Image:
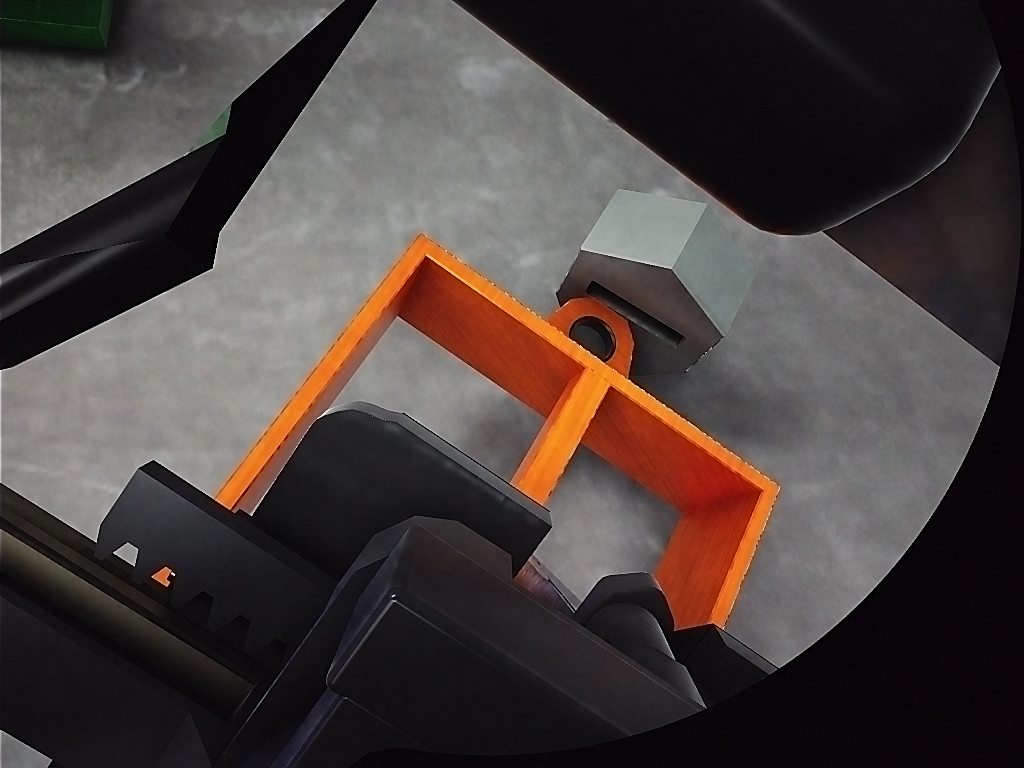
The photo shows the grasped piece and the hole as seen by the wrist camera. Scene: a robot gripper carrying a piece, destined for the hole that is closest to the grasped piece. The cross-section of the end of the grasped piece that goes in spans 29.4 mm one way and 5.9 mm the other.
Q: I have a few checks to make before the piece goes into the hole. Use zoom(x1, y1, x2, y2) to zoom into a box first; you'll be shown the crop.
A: zoom(400, 210, 700, 510)
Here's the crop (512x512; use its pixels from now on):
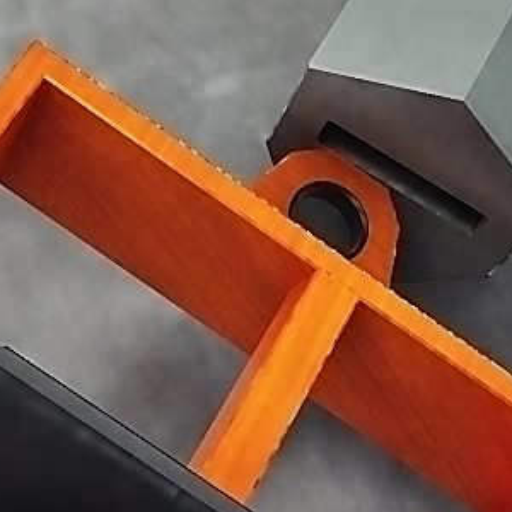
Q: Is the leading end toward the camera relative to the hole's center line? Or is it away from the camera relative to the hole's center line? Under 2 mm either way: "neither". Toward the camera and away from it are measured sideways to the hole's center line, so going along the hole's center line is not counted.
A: Away
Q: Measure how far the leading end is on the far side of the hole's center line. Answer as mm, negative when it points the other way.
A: +4.3
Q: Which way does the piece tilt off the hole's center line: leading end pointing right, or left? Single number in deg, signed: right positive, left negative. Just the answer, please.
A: 0
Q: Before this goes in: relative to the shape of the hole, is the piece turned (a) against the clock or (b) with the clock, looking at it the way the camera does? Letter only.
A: b
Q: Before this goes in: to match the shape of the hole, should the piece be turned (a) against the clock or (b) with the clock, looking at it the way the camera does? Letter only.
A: a
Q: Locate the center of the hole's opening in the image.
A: (401, 178)
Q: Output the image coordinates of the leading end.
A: (352, 174)
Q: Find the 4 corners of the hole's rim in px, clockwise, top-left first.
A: (328, 119), (489, 218), (471, 236), (315, 140)
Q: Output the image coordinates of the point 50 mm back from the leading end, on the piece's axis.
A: (210, 416)
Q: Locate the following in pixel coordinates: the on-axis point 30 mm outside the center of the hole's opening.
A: (320, 320)
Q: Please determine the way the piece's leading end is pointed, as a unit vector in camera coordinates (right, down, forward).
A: [0.48, -0.77, 0.42]
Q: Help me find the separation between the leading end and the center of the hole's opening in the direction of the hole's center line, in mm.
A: 1.1 mm
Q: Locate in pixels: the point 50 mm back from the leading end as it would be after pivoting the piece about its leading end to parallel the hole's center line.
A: (210, 416)
